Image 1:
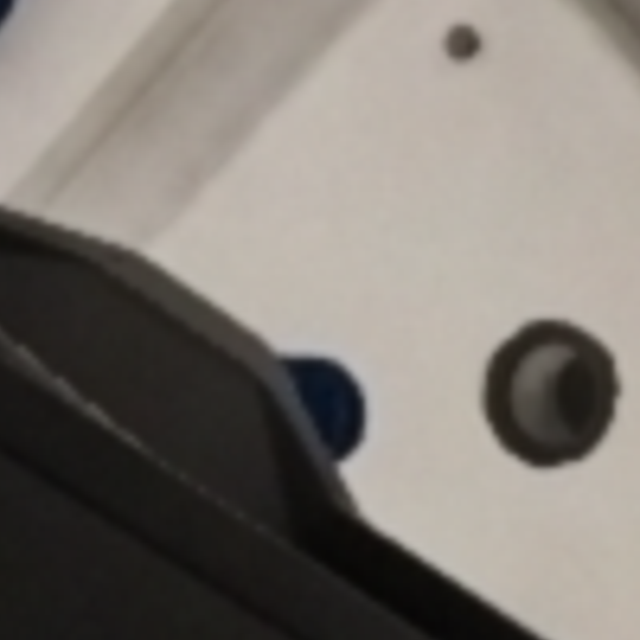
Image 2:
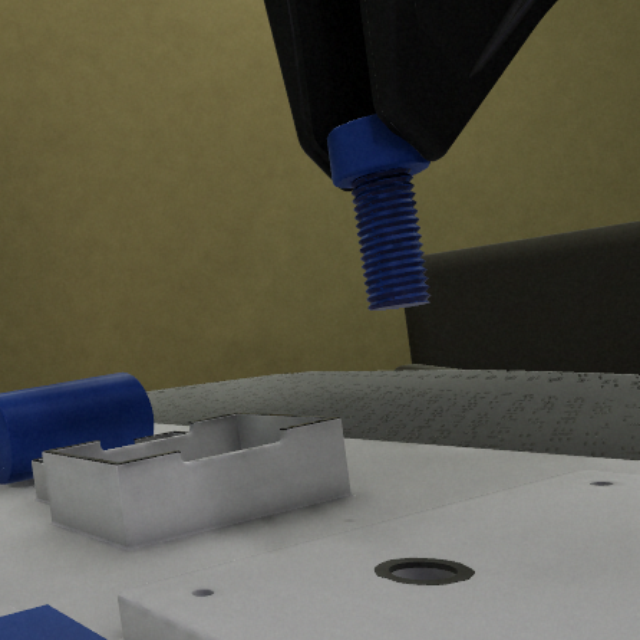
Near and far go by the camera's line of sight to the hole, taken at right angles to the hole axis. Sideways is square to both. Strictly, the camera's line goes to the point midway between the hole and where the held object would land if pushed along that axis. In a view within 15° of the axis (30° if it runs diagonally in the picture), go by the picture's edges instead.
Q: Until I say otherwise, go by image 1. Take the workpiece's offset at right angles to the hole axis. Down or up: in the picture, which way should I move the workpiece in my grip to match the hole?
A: up

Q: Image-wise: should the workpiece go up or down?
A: Up

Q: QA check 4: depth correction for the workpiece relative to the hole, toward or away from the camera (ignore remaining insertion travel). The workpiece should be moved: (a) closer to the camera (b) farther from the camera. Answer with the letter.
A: b

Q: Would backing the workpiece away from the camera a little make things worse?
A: No

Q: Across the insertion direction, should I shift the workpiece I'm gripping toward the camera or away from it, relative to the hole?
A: I should shift it away from the camera.

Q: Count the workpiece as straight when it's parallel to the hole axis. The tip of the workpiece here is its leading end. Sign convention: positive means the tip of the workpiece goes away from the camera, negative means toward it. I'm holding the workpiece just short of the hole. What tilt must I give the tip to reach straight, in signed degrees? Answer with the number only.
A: -6

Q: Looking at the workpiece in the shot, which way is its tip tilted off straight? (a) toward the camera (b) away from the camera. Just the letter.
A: b
